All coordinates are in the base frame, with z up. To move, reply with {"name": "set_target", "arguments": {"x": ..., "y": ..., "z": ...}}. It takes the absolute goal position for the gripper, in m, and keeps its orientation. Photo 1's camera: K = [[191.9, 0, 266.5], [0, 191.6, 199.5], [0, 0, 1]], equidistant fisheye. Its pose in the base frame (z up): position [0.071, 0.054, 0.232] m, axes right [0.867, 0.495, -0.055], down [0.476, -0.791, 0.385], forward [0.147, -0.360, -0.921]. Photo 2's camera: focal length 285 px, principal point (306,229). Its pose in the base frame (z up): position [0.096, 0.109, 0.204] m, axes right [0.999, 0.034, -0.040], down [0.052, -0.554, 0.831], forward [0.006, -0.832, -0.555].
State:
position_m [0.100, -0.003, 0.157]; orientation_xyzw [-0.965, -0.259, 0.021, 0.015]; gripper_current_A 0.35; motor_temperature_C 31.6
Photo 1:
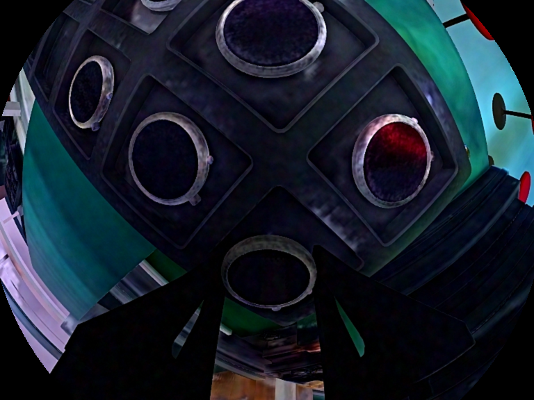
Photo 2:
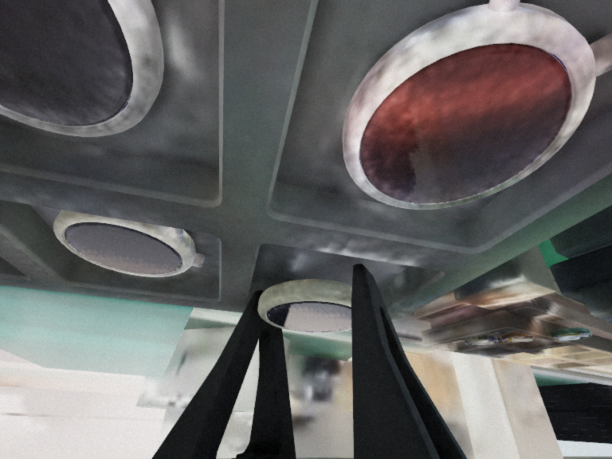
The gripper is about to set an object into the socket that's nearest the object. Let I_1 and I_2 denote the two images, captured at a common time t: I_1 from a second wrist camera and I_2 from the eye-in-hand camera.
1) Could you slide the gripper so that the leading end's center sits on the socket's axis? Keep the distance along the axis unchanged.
{"name": "set_target", "arguments": {"x": 0.106, "y": 0.001, "z": 0.157}}
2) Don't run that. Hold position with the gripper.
{"name": "set_target", "arguments": {"x": 0.100, "y": -0.003, "z": 0.157}}
